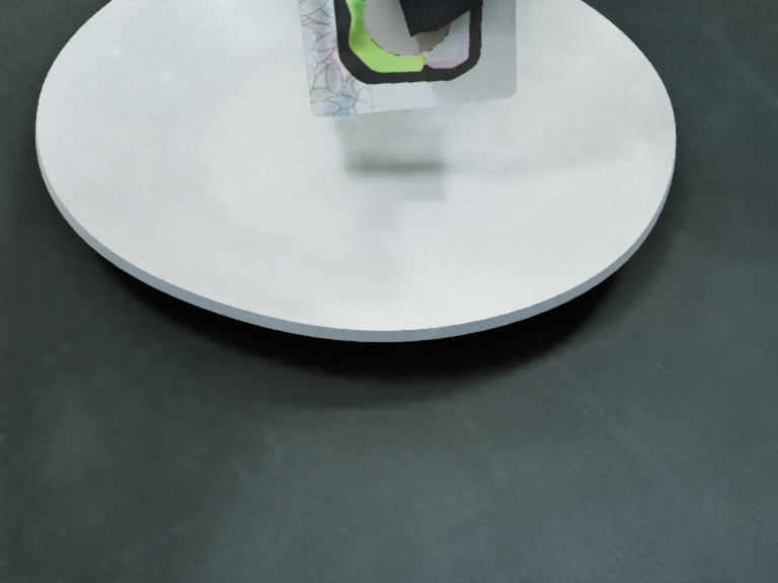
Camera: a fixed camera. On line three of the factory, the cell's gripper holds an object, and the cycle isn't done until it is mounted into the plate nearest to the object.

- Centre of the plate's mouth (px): (361, 99)
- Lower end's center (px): (408, 81)
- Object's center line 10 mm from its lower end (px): (405, 33)
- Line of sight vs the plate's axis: 53 degrees
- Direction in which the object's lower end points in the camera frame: [0.07, 0.80, 0.60]
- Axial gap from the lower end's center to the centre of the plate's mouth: 5.3 mm
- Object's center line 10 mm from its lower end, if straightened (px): (412, 37)
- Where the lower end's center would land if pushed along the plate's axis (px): (406, 104)
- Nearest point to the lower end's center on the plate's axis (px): (363, 77)
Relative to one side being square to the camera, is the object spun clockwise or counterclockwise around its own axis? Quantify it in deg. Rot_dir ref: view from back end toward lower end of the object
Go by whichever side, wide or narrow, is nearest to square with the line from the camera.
4 degrees counterclockwise
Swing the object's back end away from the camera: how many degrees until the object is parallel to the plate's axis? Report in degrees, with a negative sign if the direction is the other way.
-8
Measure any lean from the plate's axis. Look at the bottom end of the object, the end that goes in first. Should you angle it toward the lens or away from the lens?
away
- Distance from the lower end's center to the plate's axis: 8.7 mm
